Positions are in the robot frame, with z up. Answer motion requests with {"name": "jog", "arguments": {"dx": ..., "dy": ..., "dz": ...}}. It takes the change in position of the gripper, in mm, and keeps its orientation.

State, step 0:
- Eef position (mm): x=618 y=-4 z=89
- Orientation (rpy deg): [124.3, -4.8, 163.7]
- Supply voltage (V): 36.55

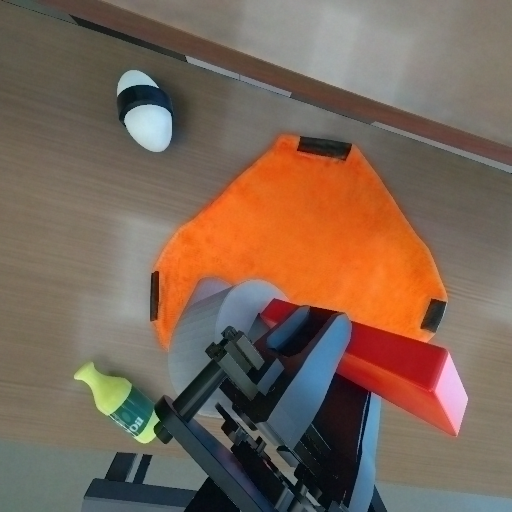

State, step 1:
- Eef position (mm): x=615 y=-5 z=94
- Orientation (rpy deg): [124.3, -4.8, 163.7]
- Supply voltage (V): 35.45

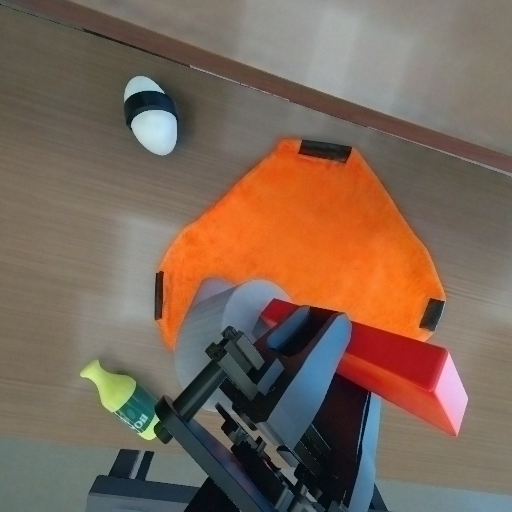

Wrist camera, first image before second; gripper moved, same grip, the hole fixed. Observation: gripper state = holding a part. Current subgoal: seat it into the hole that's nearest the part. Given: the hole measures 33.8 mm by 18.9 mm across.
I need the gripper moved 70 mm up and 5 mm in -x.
{"name": "jog", "arguments": {"dx": -5, "dy": 0, "dz": 70}}
